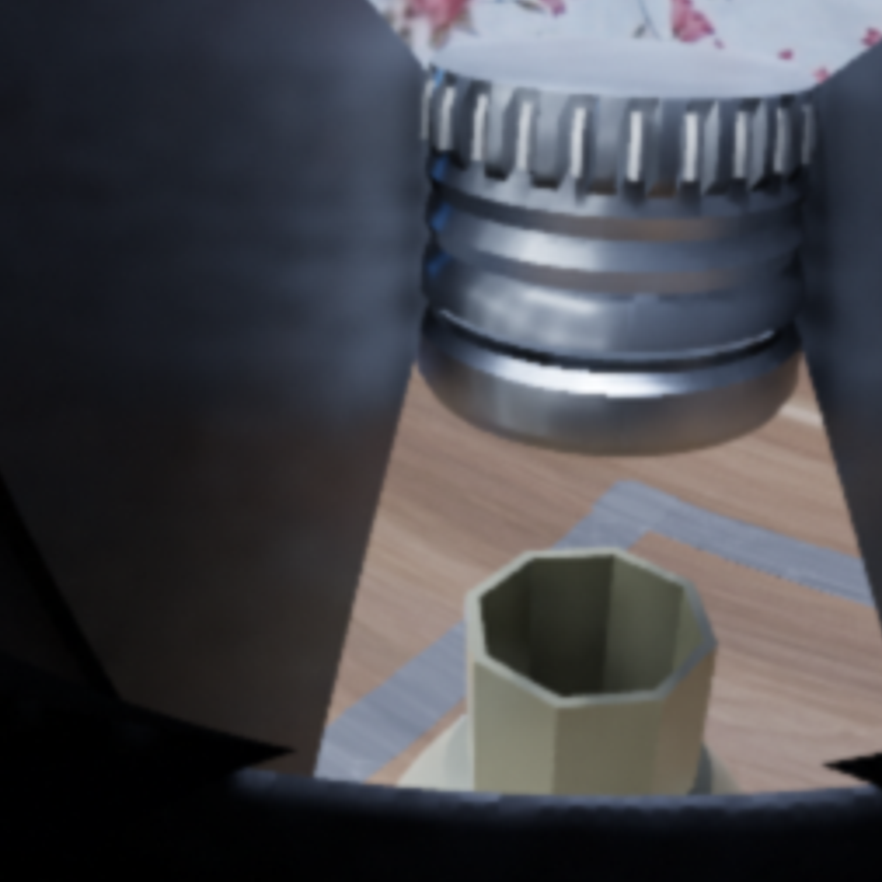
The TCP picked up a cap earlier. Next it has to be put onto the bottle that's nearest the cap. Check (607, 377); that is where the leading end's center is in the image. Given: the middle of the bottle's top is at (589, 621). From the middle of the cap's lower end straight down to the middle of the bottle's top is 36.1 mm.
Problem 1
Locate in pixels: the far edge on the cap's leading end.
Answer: (612, 315)
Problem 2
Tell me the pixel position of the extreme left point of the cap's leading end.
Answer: (421, 363)
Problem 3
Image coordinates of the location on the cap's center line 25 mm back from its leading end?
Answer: (621, 100)
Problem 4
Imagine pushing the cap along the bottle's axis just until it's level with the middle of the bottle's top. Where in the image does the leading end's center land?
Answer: (585, 665)
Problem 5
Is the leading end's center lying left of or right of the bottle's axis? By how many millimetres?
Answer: Left, 0.1 mm
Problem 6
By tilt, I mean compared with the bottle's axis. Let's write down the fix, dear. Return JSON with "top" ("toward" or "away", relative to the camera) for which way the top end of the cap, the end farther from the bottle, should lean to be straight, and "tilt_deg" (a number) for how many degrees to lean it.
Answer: {"top": "toward", "tilt_deg": 7}
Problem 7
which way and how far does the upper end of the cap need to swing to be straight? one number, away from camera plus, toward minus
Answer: -7°
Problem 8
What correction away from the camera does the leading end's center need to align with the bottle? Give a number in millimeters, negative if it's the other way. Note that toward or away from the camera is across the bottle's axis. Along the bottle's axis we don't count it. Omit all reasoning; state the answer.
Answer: 7.2
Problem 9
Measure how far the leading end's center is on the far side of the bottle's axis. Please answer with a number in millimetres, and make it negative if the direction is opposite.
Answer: -7.2
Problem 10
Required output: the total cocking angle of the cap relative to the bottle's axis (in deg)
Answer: 7 deg
